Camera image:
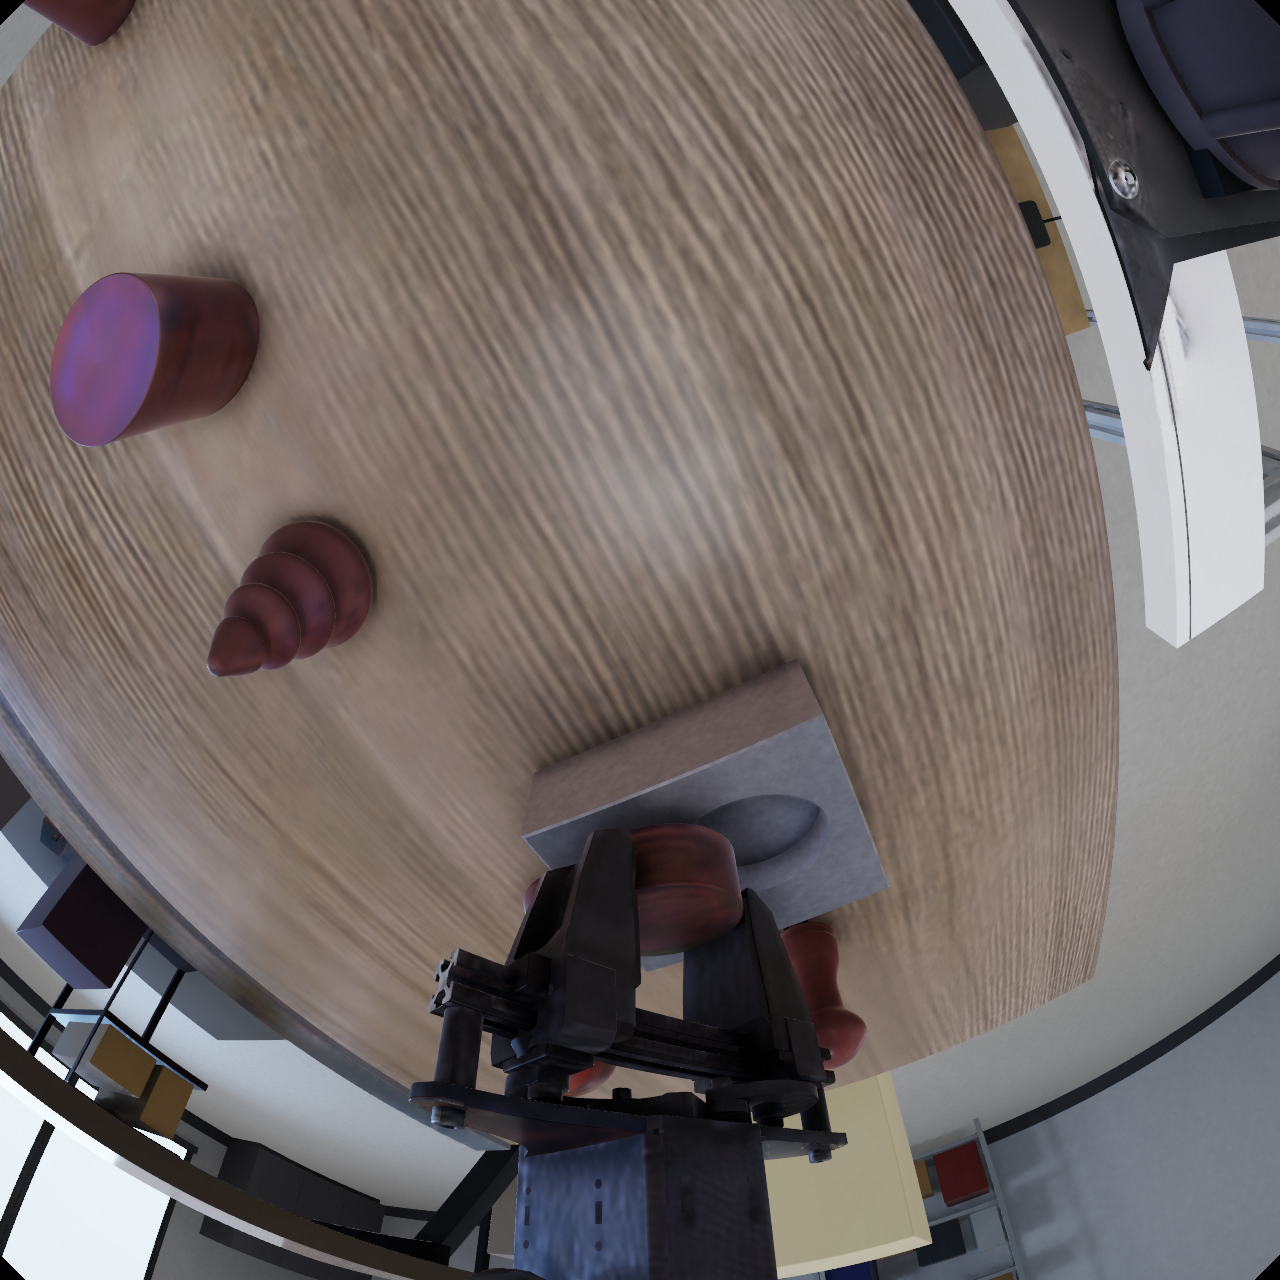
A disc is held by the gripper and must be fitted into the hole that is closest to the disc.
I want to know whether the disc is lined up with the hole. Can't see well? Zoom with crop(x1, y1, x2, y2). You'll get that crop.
crop(370, 570, 910, 1110)
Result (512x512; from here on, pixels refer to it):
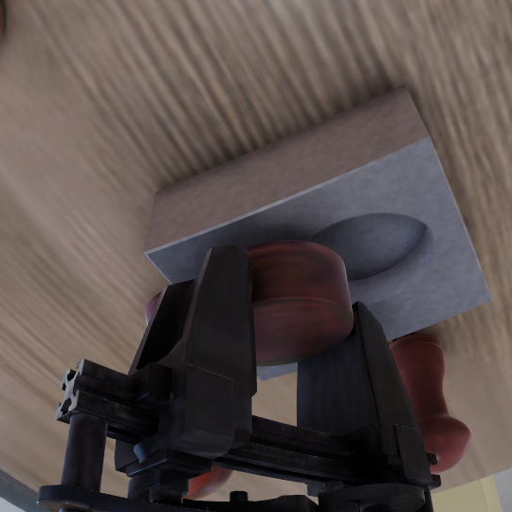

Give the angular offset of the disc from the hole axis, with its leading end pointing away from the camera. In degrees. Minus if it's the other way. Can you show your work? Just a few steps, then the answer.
If it were straight, the disc would be seen about 47° from end-on
It's seen about 54° from end-on
Its rear end leans 54 - 47 = 7° further from the camera, so its leading end points nearer to the camera
Answer: -7

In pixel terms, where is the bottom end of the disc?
[271, 279]

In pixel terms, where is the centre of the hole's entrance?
[361, 264]

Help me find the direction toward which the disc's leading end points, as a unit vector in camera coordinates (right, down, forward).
[-0.02, -0.55, 0.84]

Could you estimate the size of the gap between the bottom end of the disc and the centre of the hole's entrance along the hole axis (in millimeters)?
3.8

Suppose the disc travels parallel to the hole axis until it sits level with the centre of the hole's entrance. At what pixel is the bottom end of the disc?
[271, 270]
